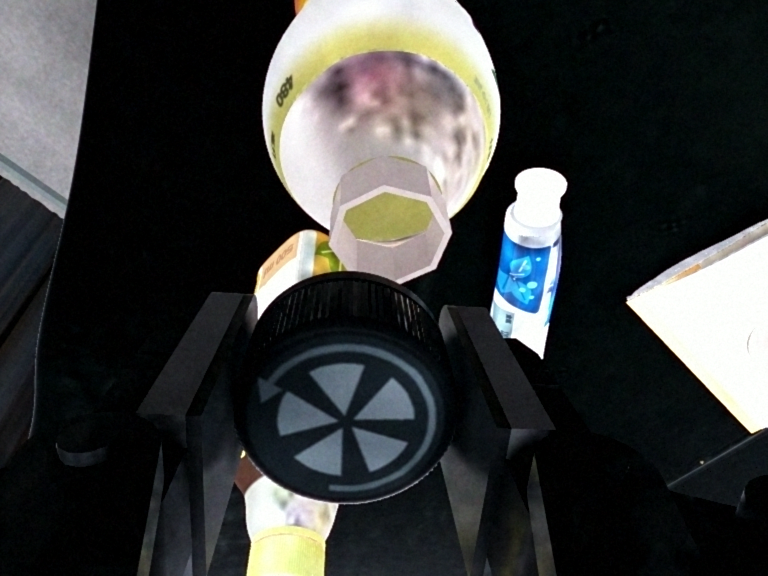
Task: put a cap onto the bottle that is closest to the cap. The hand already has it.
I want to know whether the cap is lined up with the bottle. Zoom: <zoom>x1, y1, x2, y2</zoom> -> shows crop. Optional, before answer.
<zoom>70, 40, 520, 490</zoom>
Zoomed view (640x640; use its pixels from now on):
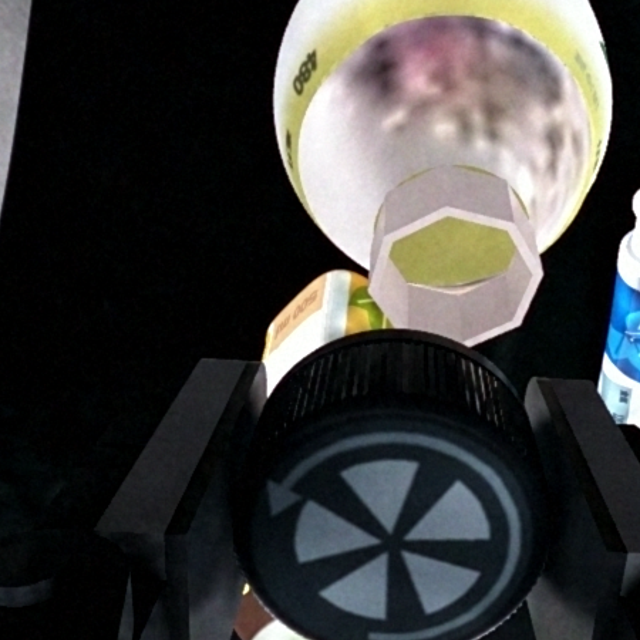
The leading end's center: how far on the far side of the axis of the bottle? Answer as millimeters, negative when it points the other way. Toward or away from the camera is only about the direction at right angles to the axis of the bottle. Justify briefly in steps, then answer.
Leading end at (395, 455), bottle at (455, 283)
Gap along the axis ≈ 35.2 mm
Pushed straight on, it lands at (400, 278)
Its miss has a component of 5.7 px to the near side
Scale that way ≈ 5.58 px/mm
Offset = 5.7 / 5.58 = 1.0 mm
=> -1.0
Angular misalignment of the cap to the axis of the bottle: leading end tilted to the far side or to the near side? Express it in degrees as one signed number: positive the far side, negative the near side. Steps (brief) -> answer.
If it were straight, the cap would be seen about 47° from end-on
It's seen about 31° from end-on
Its rear end leans 47 - 31 = 16° to the near side, so its leading end points to the far side
=> +16
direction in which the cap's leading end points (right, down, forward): [-0.04, -0.41, 0.91]
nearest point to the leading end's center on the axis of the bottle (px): (466, 460)
